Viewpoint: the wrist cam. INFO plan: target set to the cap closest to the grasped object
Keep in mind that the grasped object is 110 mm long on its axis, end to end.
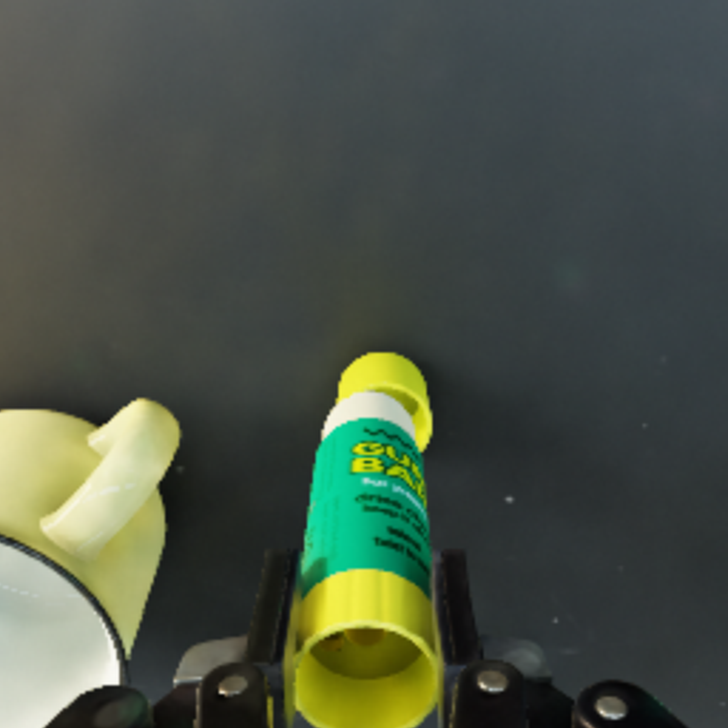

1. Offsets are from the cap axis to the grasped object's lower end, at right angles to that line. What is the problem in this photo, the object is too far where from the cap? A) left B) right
A
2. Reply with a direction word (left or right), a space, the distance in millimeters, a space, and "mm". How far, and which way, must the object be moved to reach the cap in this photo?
right 4 mm
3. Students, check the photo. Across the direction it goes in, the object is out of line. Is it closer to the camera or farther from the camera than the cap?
Closer
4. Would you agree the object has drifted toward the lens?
Yes
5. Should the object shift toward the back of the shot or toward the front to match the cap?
Toward the back
